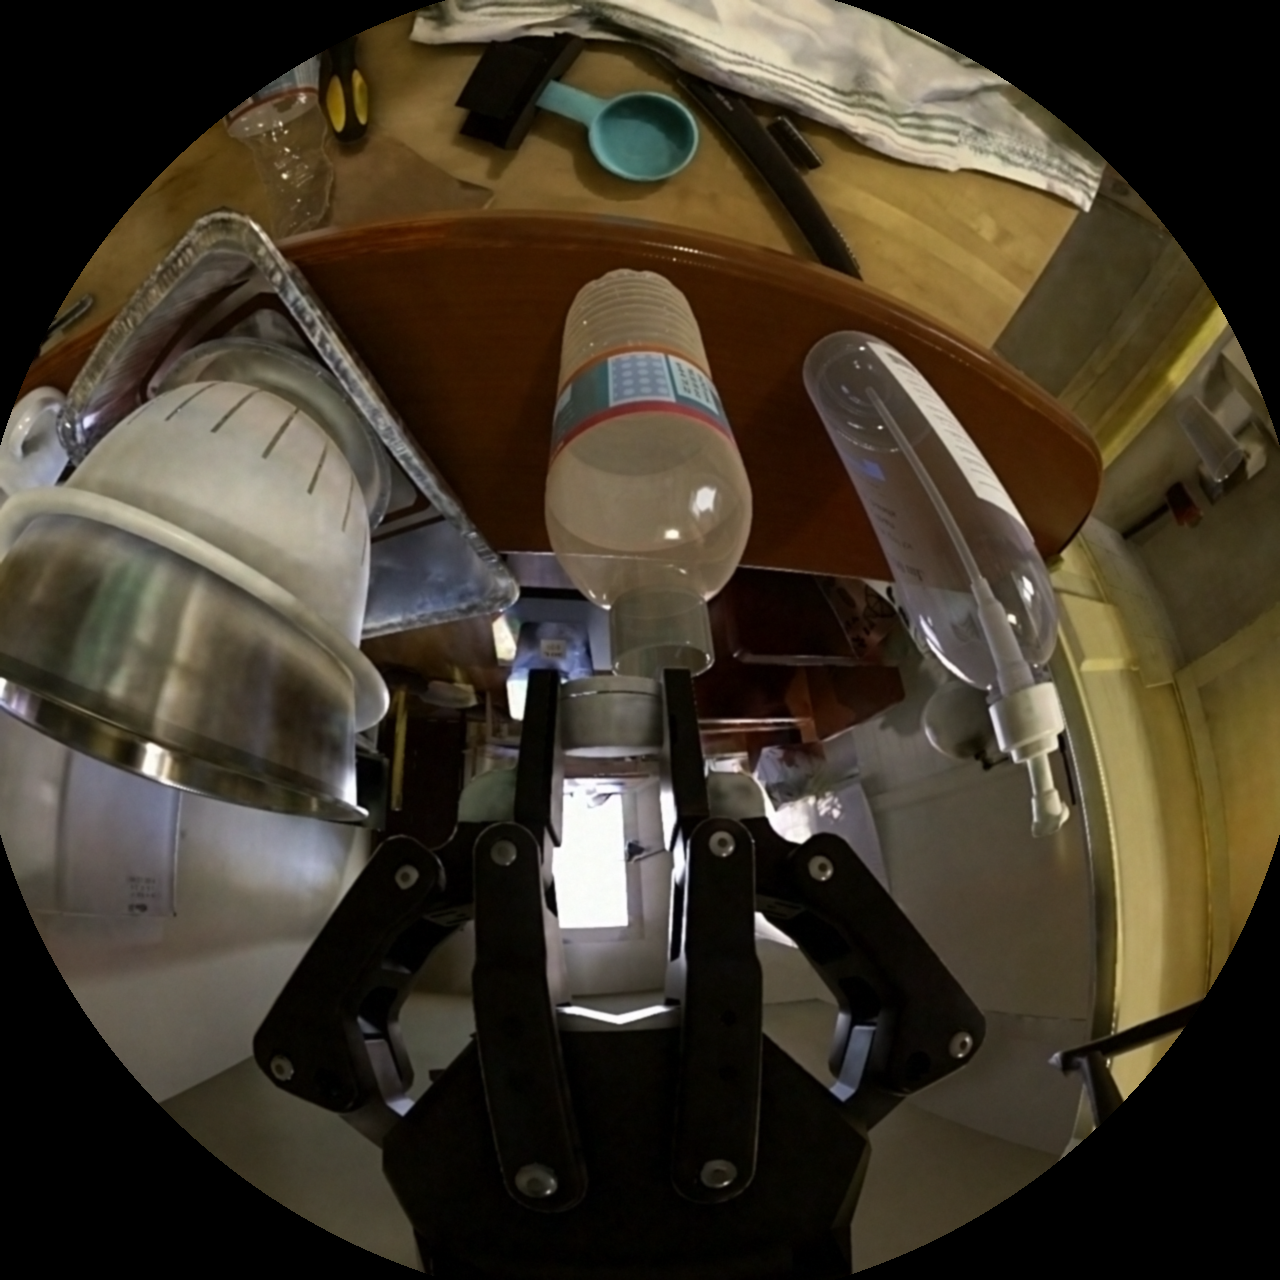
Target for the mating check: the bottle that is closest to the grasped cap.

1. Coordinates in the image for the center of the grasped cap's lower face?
(609, 689)
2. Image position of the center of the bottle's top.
(662, 665)
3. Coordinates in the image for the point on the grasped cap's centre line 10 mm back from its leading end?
(611, 729)
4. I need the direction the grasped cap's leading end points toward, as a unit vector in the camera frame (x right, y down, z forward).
[-0.04, -0.94, 0.34]
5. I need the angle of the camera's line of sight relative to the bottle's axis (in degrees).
67
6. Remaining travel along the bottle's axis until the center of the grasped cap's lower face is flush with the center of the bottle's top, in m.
0.006 m
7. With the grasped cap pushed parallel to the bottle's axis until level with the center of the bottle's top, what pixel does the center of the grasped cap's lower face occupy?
(609, 666)
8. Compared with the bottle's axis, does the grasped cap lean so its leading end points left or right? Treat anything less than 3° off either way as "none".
none
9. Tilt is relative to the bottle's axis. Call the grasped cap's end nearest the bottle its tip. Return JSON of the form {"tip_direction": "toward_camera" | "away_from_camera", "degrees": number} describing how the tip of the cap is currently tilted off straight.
{"tip_direction": "toward_camera", "degrees": 6}
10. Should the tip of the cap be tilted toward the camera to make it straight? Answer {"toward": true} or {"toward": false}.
{"toward": false}
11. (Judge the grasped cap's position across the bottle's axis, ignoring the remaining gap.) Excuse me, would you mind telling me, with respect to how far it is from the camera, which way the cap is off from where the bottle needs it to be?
Too near the camera
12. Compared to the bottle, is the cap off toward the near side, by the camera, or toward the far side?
Toward the near side, 1 mm.
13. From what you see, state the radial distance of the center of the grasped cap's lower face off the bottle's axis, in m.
0.013
